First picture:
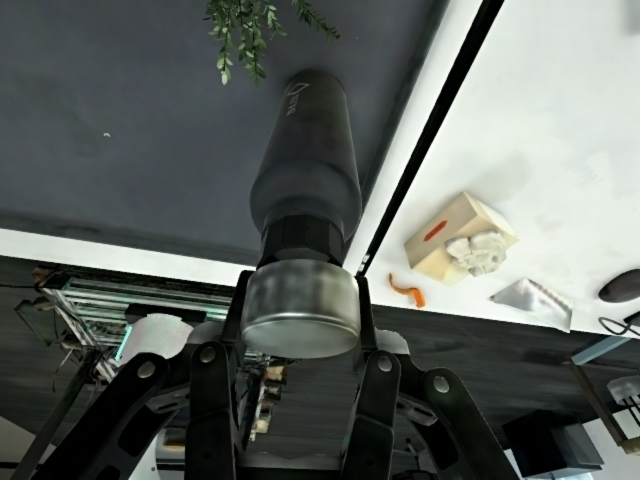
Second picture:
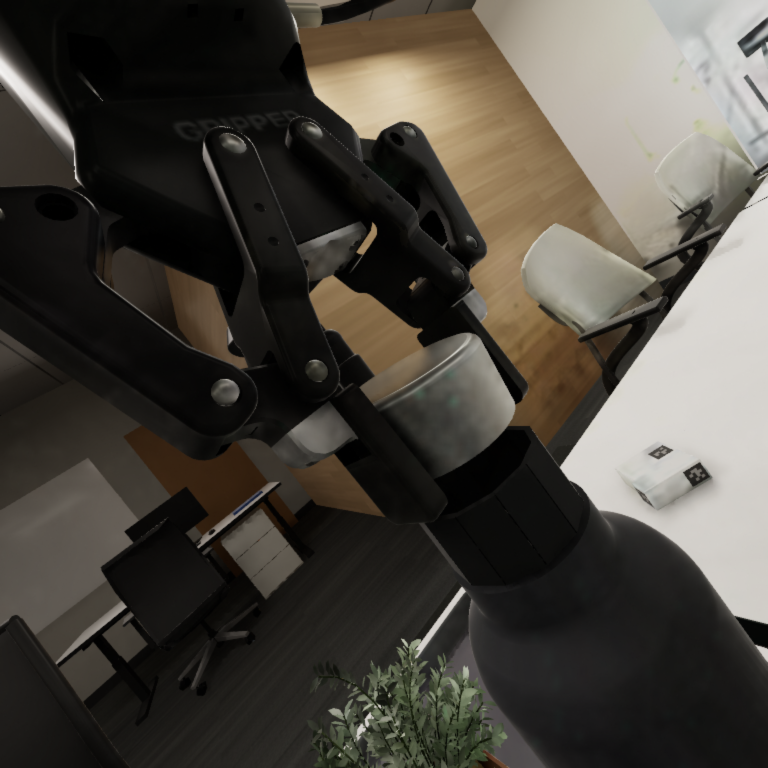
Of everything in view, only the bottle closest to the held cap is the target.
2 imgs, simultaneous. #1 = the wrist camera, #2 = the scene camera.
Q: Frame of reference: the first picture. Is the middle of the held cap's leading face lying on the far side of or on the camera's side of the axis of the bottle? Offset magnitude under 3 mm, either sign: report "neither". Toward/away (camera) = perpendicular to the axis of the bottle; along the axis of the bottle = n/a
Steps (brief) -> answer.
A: The first picture: leading end at (303, 289), bottle at (299, 275)
The second picture: leading end at (439, 436), bottle at (470, 469)
Let g be the gap along the axis, d the offset away from the first picture's camera, and s the offset to the right in the first picture
s ≈ 2.1 mm
In the first picture it looks 6.1 mm out along the axis: 0.77 g + 0.64 d - 0.01 s = 6.1
In the second picture it looks 13.4 mm out along the axis: 0.93 g - 0.28 d + 0.22 s = 13.4
Solving: g = 12.3 mm, d = -5.3 mm
=> camera's side
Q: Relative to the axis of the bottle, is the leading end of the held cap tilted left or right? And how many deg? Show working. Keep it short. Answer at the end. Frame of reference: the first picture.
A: Leading end at (303, 289)
20 mm back along its center line: (301, 332)
If it were straight, that would be at (300, 329)
The difference has a component of 0.8 px right
At about 2.43 px/mm, that's 0.8 / 2.43 = 0.3 mm
Its rear end leans asin(0.3 / 20) = 1° that way, so its leading end points left
=> left, 1°
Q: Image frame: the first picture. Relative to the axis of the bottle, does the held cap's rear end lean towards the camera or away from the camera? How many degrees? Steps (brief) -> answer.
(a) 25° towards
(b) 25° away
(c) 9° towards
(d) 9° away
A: If it were straight, the held cap would be seen about 53° from end-on
It's seen about 62° from end-on
Its rear end leans 62 - 53 = 9° away from the camera, so its leading end points towards the camera
=> d
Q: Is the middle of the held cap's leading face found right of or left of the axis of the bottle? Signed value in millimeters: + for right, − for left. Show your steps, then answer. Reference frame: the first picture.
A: Leading end at (303, 289), bottle at (299, 275)
Gap along the axis ≈ 12.3 mm
Pushed straight on, it lands at (304, 269)
Its miss has a component of 4.2 px right
Scale that way ≈ 2.02 px/mm
Offset = 4.2 / 2.02 = 2.1 mm
=> +2.1
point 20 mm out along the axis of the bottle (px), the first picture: (297, 310)
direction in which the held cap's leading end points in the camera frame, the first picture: [0.00, -0.79, 0.62]
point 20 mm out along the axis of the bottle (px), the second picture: (431, 416)
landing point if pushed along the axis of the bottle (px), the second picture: (462, 467)
